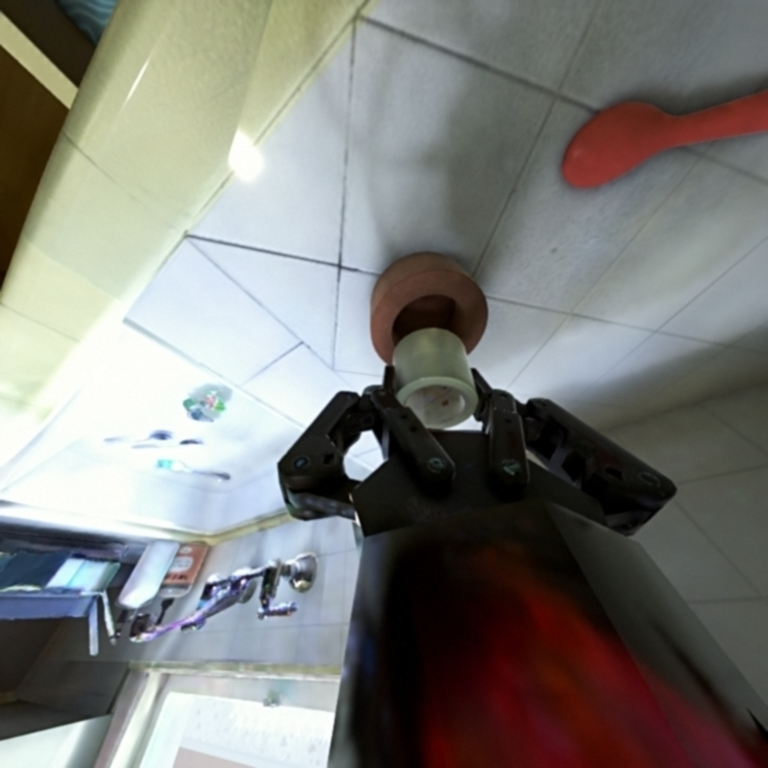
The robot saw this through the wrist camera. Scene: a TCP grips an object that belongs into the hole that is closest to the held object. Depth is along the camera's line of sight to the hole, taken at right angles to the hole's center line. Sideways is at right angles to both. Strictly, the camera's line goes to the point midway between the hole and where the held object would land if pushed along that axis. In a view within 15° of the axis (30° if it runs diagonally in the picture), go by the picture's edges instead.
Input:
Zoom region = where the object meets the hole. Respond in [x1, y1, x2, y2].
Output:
[300, 210, 510, 420]
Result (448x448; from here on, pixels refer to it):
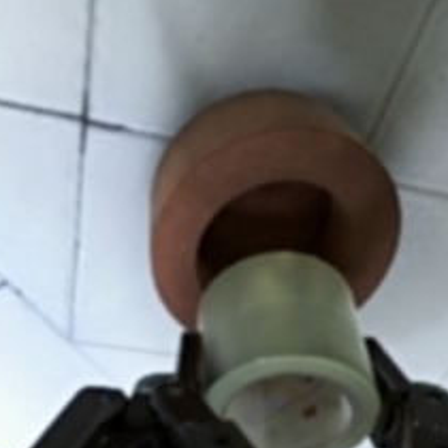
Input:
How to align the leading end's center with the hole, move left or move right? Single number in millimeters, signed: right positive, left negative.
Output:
+7
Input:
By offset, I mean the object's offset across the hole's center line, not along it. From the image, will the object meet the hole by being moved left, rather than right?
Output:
No
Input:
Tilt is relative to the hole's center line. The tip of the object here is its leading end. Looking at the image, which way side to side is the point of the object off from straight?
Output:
Right
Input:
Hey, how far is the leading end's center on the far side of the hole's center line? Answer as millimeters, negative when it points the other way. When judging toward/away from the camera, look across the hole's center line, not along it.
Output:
+17
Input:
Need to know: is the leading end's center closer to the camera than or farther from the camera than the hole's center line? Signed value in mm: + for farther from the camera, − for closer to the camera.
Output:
+17
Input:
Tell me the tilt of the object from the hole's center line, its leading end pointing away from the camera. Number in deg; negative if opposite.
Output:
0
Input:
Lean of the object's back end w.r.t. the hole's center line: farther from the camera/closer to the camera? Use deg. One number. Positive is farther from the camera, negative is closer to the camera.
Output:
0
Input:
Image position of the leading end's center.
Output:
(273, 317)
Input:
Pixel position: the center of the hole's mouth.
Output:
(274, 259)
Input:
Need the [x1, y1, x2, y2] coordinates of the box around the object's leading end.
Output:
[198, 251, 352, 369]
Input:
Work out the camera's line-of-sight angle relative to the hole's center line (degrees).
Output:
34°
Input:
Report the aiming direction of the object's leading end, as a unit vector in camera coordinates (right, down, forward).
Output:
[0.05, -0.73, 0.68]
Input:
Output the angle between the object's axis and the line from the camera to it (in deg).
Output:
41°
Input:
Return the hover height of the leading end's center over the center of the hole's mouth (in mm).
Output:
10 mm
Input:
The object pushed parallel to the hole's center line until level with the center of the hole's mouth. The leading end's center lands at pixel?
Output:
(268, 301)
